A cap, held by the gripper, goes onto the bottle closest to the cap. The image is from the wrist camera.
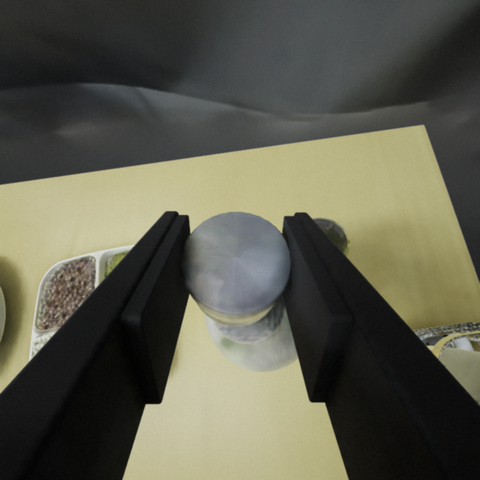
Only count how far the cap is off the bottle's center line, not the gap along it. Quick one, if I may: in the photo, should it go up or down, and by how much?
Down, 6 mm

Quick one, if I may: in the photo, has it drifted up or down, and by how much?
Up, 6 mm

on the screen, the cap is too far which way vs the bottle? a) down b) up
b

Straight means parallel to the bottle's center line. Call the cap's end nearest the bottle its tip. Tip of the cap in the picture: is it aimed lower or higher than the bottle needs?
lower

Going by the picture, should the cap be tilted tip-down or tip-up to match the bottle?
tip-up

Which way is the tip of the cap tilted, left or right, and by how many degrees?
Left, 10 degrees

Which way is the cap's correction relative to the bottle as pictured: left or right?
Right

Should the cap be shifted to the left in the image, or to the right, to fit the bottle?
It should be shifted to the right.

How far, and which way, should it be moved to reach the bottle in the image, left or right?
3 mm right
